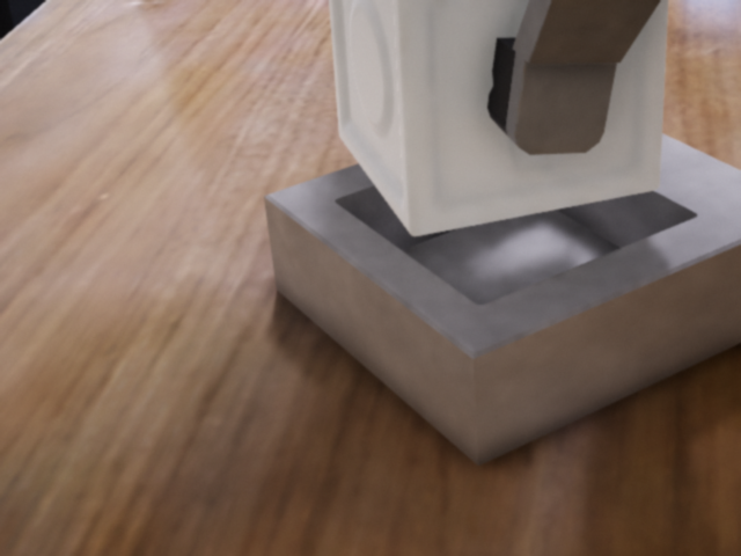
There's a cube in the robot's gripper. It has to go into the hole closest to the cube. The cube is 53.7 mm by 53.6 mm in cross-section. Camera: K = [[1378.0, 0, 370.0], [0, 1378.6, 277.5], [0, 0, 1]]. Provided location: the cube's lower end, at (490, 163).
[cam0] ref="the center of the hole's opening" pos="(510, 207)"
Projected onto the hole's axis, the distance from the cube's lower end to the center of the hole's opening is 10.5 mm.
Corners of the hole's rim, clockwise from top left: (332, 200), (535, 128), (700, 215), (479, 306)
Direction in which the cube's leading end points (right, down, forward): [0.06, 0.87, 0.49]
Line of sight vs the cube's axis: 65°
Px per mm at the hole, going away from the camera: 2.2
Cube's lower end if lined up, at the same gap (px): (509, 164)
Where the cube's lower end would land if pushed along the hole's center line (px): (492, 206)
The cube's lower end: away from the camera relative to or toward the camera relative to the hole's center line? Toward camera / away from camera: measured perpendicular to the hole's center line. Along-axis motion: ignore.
Away
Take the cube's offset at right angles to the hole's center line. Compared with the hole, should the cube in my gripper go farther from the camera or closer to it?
It should go closer to the camera.
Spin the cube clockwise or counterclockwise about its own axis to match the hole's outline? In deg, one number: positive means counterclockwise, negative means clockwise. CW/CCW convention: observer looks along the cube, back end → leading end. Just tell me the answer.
15
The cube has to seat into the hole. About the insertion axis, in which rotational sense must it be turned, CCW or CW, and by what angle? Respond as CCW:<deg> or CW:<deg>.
CCW:15
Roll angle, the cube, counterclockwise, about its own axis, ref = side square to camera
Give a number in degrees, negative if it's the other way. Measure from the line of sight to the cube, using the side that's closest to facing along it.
21
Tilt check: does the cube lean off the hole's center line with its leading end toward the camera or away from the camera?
Toward
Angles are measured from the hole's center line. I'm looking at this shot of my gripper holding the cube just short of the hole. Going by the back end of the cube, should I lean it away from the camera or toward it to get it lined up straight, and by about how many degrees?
Toward the camera, 2°
